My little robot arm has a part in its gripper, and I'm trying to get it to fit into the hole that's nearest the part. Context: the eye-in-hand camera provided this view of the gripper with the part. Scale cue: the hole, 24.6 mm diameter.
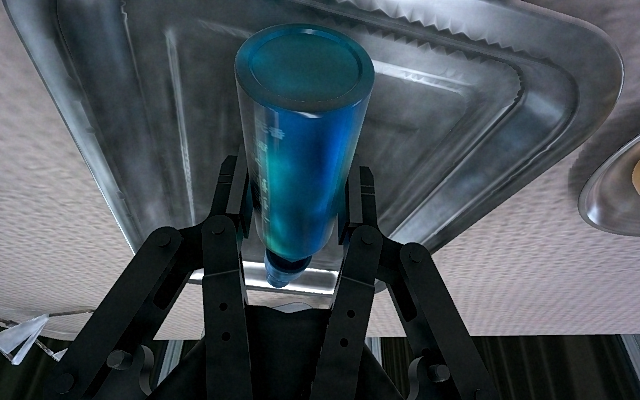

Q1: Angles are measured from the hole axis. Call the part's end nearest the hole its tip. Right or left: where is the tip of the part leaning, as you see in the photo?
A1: right
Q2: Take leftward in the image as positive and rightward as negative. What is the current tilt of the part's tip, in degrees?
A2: -8°
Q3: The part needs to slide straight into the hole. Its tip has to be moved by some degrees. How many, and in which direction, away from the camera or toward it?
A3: 3 degrees, toward the camera.
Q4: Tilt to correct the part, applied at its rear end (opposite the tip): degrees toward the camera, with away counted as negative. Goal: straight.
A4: -3°
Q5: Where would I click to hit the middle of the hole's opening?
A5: (289, 251)
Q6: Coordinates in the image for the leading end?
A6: (293, 243)
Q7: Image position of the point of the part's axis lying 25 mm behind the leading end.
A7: (294, 223)
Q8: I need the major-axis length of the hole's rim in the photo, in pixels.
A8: 40
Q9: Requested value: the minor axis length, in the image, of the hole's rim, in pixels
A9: 37
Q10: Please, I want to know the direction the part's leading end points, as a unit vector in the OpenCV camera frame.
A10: [-0.09, 0.52, 0.85]
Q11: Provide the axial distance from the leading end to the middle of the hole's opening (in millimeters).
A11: 12.0
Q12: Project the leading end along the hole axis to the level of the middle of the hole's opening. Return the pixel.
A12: (289, 251)
